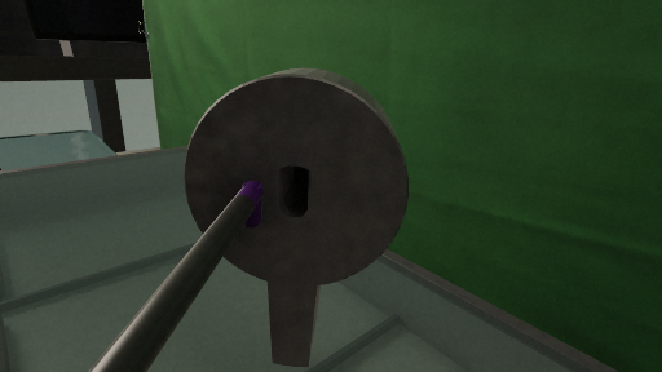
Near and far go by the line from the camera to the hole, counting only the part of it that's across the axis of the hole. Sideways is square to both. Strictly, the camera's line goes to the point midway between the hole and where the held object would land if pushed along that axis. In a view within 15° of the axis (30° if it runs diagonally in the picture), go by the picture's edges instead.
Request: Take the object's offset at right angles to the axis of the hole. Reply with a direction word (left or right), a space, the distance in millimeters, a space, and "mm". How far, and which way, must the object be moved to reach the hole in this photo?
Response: right 7.8 mm
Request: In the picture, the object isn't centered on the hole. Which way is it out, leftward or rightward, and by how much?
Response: Leftward, 7.8 mm
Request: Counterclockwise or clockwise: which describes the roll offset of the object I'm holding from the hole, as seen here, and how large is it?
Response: Clockwise, 3.0°.
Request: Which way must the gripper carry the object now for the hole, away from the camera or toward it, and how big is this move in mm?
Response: Toward the camera, 5.0 mm.
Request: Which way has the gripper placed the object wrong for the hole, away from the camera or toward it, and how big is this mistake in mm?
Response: Away from the camera, 5.0 mm.
